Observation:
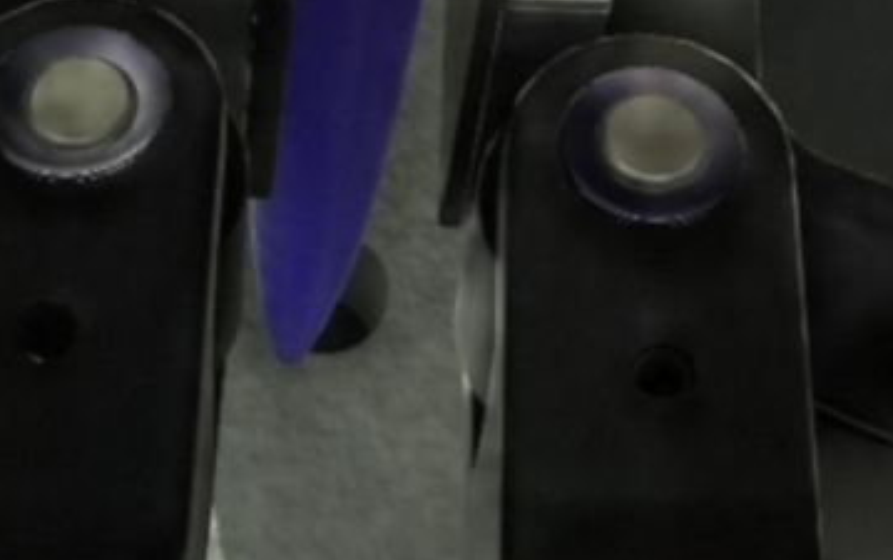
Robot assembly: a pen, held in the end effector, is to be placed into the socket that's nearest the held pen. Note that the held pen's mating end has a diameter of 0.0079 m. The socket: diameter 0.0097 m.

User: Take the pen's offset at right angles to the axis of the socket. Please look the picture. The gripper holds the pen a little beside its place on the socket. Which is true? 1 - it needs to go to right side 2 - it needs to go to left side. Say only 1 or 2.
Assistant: 1

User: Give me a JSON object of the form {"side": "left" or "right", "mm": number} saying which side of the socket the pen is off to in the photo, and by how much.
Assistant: {"side": "left", "mm": 1.9}

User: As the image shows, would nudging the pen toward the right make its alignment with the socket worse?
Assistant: No

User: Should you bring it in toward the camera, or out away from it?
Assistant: Out away from it

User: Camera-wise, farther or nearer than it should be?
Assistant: Nearer

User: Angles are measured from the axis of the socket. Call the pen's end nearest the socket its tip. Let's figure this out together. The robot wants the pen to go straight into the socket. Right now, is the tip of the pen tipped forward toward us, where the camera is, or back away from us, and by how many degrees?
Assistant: Forward toward us, 14.2 degrees.

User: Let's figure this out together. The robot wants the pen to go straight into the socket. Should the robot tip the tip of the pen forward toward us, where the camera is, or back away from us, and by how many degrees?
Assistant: Back away from us, 14.2 degrees.
